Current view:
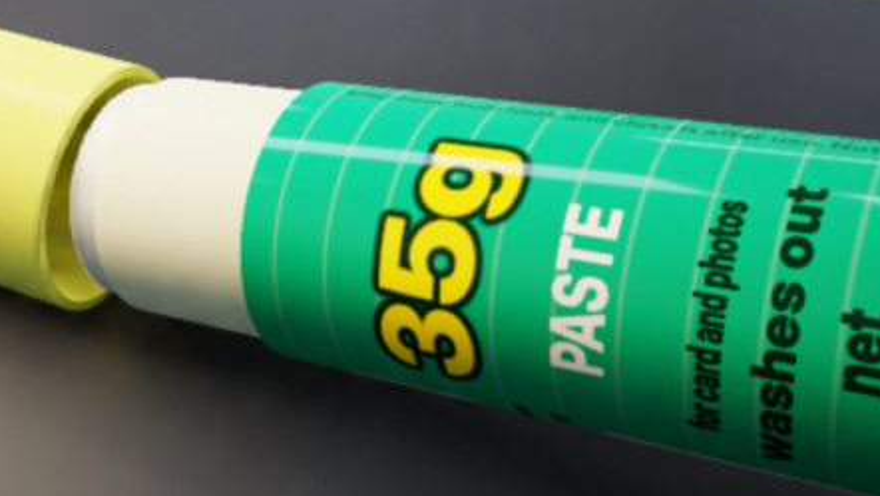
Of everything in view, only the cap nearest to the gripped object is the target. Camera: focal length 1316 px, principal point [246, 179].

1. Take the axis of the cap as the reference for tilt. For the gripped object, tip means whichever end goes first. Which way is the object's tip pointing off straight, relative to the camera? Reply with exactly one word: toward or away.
away
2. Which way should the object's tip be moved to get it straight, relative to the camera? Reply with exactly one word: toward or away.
toward
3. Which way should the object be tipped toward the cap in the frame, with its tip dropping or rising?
rising
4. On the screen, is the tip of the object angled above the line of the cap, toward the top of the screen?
No
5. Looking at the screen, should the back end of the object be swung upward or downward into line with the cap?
downward
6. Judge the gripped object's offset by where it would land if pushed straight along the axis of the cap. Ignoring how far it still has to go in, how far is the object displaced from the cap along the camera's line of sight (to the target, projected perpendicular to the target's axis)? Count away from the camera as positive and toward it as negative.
-1.2 mm
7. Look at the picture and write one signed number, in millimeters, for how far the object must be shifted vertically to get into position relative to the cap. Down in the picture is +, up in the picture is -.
+0.9 mm
